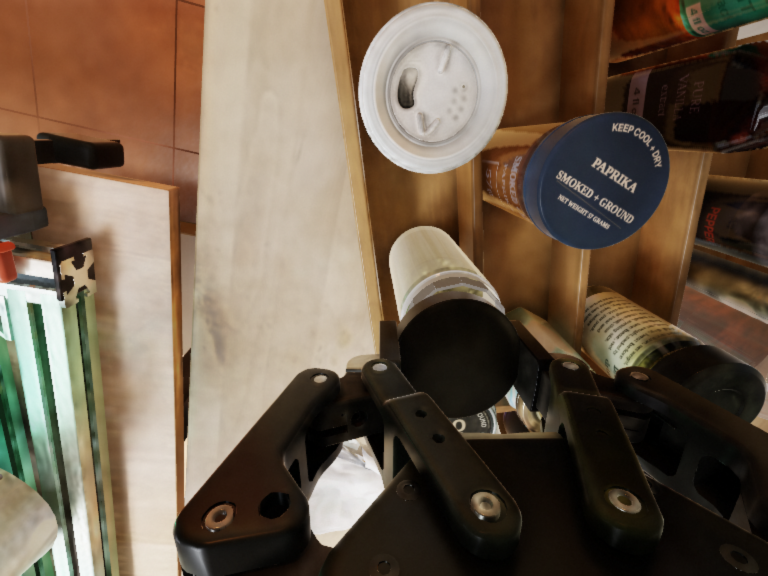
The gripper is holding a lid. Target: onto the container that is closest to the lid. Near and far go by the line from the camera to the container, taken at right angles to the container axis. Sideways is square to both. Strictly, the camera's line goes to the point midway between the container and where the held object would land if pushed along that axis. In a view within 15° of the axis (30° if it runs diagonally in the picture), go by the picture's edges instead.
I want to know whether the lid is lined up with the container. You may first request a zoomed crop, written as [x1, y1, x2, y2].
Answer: [350, 200, 590, 440]
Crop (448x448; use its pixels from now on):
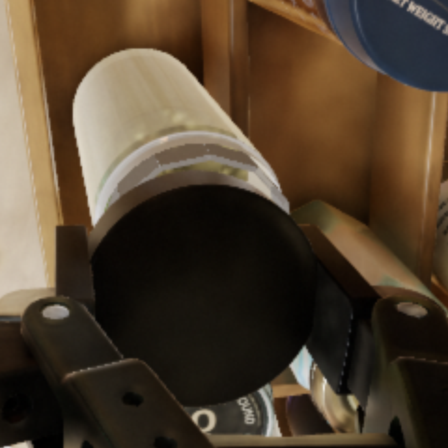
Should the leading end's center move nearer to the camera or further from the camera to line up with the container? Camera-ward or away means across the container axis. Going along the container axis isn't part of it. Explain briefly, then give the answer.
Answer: Leading end at (189,278), container at (199,243)
Gap along the axis ≈ 7.5 mm
Pushed straight on, it lands at (182,261)
Its miss has a component of 10.8 px further from the camera
Scale that way ≈ 3.67 px/mm
Offset = 10.8 / 3.67 = 2.9 mm
Final answer: Nearer
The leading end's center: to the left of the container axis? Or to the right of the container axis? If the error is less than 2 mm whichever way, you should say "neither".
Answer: Left
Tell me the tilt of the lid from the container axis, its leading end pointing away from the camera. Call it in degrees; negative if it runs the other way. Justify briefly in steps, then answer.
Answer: Leading end at (189,278)
10 mm back along its center line: (199,296)
If it were straight, that would be at (199,303)
The difference has a component of 5.7 px nearer to the camera
At about 3.94 px/mm, that's 5.7 / 3.94 = 1.4 mm
Its tail end leans asin(1.4 / 10) = 8° that way, so its leading end points further from the camera
Final answer: 8
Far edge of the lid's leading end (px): (229,369)
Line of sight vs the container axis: 32°
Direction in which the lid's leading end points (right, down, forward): [-0.04, -0.23, 0.97]
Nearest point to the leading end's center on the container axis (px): (206,259)
